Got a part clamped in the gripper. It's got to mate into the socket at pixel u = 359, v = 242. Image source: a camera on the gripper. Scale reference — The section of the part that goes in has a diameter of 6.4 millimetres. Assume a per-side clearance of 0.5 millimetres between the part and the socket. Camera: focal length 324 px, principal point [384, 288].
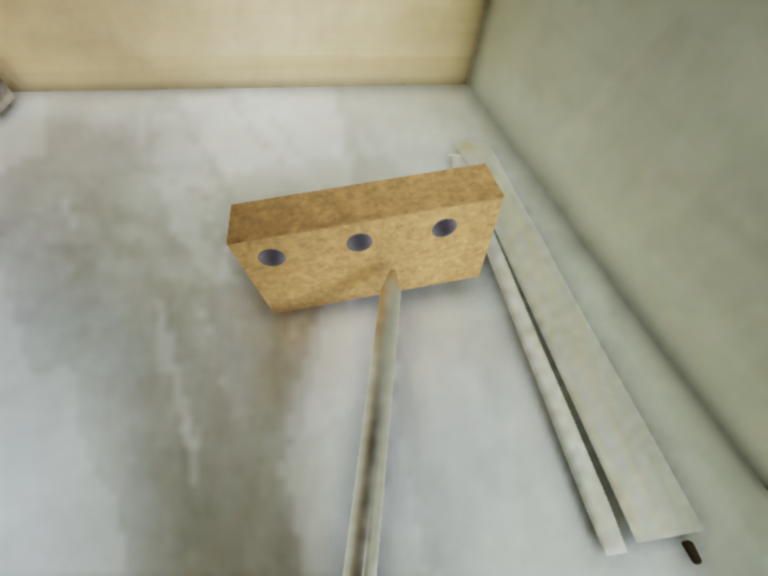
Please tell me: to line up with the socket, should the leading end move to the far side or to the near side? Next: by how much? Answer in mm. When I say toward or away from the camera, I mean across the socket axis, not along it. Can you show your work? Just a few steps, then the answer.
Leading end at [392, 270], socket at [359, 242]
Gap along the axis ≈ 6.8 mm
Pushed straight in, it lands at [389, 255]
Its miss has a component of 18.3 px to the far side
Scale that way ≈ 2.04 px/mm
Offset = 18.3 / 2.04 = 9.0 mm
So: near side, 9.0 mm

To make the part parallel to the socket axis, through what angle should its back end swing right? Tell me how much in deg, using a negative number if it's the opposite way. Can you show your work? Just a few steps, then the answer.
Leading end at [392, 270]
50 mm back along its center line: [375, 437]
If it were straight, that would be at [433, 435]
The difference has a component of 57.0 px left
At about 4.24 px/mm, that's 57.0 / 4.24 = 13.4 mm
Its back end leans asin(13.4 / 50) = 16° that way, so its leading end points right
So: +16

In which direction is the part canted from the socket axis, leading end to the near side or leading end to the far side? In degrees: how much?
far side, 3°

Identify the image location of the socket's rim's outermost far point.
[361, 250]

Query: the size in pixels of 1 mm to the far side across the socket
2.2

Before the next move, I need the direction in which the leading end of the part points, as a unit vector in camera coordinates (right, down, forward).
[0.10, -0.81, 0.58]

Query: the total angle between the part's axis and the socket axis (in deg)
16°
